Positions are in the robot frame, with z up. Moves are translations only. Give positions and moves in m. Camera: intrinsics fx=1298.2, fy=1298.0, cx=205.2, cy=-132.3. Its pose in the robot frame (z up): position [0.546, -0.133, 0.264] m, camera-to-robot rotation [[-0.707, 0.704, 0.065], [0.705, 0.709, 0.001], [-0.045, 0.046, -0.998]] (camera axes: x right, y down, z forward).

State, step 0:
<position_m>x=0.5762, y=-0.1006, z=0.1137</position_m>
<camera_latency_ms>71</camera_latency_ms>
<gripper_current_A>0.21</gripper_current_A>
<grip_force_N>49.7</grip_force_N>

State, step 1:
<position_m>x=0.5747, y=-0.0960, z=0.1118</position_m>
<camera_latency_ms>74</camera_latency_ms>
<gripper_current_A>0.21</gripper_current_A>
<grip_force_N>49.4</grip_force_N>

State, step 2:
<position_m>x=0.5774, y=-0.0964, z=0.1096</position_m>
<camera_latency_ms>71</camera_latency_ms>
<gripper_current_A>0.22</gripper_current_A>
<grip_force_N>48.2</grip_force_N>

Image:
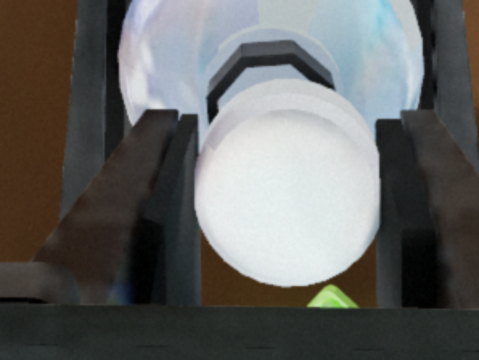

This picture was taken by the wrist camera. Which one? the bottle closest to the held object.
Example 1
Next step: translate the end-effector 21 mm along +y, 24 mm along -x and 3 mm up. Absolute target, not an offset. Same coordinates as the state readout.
x=0.5534, y=-0.0754, z=0.1126
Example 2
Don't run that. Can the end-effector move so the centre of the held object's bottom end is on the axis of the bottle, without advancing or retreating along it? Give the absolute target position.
x=0.5749, y=-0.1018, z=0.1096
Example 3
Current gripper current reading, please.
0.22 A
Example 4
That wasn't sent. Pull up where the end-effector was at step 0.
x=0.5762, y=-0.1006, z=0.1137
